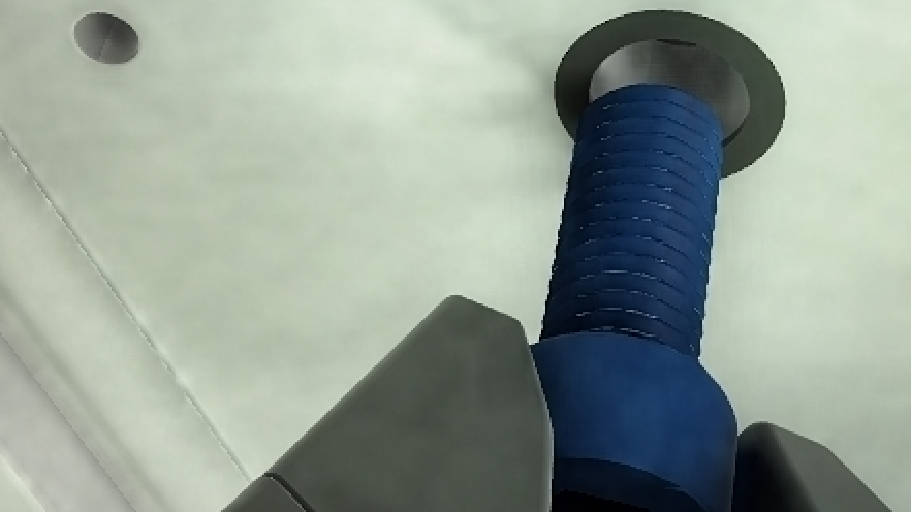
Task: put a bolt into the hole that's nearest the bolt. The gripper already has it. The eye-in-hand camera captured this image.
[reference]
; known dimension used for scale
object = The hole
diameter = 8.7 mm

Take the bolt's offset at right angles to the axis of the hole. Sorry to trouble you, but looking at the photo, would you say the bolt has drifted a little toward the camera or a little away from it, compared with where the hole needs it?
away
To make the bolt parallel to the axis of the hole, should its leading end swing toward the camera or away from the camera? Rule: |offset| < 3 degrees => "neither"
neither
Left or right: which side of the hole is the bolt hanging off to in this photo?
left
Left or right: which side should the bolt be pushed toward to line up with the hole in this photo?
right
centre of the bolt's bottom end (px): (650, 137)
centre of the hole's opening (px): (669, 100)
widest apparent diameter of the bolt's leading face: 148 px
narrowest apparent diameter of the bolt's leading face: 107 px
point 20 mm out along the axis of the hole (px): (630, 367)
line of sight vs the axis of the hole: 41 degrees
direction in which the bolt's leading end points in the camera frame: [0.16, -0.69, 0.70]
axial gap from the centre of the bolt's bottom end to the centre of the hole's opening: 1.5 mm
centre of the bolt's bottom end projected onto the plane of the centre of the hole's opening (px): (652, 119)
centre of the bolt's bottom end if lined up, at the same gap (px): (666, 118)
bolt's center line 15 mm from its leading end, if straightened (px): (620, 334)
